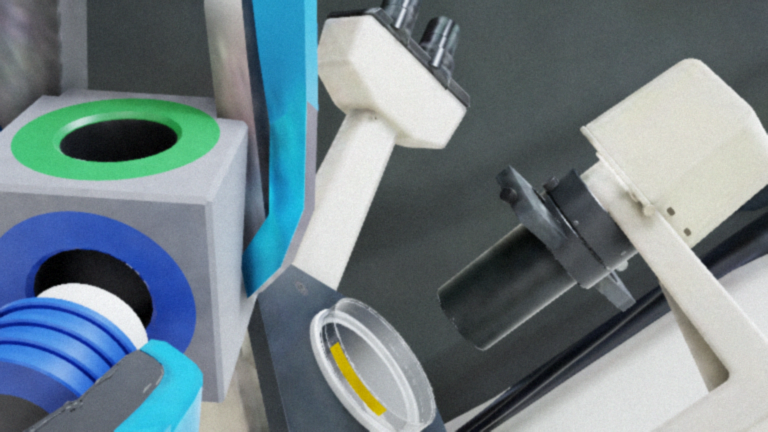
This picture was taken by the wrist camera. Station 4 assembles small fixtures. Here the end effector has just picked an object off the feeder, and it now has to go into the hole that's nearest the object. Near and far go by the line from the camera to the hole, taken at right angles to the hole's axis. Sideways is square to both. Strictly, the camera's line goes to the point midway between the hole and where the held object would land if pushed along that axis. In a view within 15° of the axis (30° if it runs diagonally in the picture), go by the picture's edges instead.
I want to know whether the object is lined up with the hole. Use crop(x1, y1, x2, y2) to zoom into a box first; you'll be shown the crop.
crop(0, 162, 270, 432)
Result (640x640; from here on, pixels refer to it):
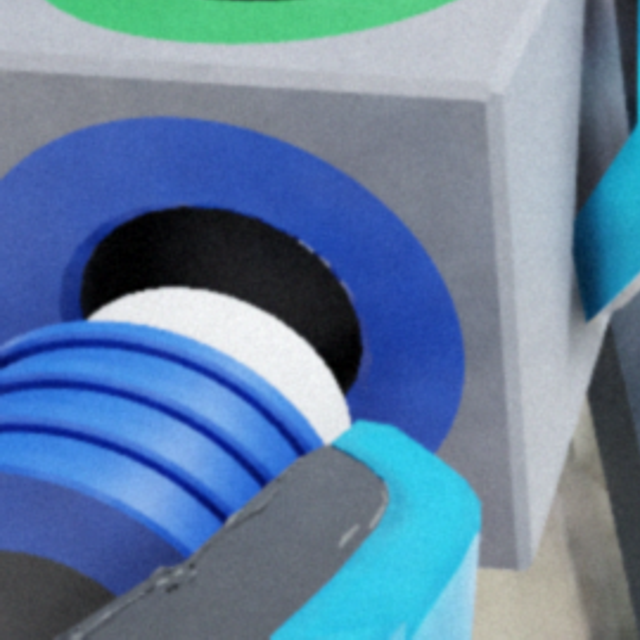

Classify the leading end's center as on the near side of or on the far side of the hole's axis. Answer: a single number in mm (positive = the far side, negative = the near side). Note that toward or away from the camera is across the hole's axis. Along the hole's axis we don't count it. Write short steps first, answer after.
Leading end at [210, 410], hole at [215, 333]
Gap along the axis ≈ 15.3 mm
Pushed straight in, it lands at [258, 327]
Its miss has a component of 24.5 px to the near side
Scale that way ≈ 6.69 px/mm
Offset = 24.5 / 6.69 = 3.7 mm
So: -3.7

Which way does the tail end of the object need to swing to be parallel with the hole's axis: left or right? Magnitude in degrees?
Right, 4°

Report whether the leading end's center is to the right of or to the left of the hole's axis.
Right

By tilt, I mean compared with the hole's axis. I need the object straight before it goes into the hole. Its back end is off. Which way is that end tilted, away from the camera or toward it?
Toward the camera.
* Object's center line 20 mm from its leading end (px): [127, 525]
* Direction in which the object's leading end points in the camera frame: [0.08, -0.44, 0.90]
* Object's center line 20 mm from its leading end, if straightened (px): [136, 535]
